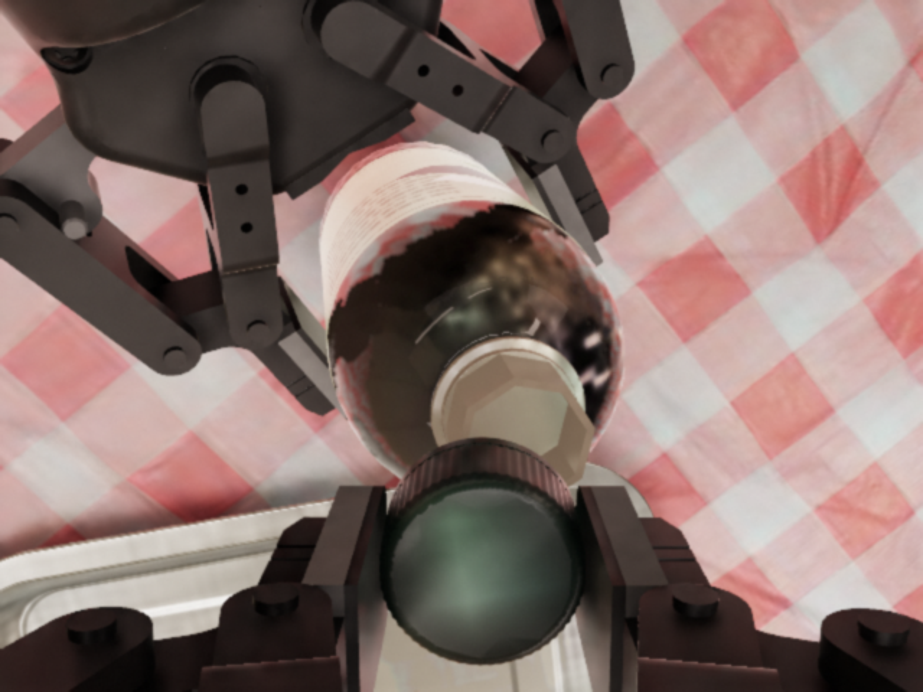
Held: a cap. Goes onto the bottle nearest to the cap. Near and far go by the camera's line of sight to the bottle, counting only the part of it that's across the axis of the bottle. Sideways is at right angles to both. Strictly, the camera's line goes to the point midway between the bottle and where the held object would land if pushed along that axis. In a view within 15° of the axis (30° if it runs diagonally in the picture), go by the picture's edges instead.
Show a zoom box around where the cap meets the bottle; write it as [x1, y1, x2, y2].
[280, 210, 690, 620]
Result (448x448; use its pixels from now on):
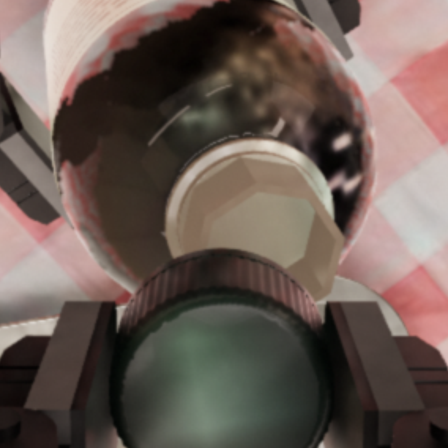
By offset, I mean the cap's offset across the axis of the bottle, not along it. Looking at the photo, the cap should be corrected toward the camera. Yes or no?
Yes
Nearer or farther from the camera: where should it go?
nearer
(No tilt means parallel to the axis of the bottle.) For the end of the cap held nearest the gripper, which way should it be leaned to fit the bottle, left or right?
right
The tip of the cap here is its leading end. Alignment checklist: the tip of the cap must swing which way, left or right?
left
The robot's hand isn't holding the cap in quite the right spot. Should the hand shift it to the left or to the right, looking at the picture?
It should shift it to the right.
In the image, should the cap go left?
No
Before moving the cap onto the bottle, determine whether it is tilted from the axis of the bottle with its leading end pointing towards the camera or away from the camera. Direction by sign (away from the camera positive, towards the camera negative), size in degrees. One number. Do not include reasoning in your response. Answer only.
8
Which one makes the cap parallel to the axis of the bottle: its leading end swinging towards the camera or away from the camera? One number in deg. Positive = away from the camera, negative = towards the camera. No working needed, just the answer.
-8
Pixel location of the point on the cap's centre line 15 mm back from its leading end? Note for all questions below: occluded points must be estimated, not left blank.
(222, 392)
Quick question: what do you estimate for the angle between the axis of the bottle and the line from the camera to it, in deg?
26°
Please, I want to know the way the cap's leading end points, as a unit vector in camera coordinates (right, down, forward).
[0.01, -0.22, 0.98]
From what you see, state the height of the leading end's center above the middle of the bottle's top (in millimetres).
16.6 mm
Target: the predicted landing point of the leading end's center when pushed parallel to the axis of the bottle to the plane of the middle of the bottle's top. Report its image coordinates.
(203, 298)
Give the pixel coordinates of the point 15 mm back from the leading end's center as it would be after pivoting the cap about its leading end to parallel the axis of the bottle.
(240, 399)
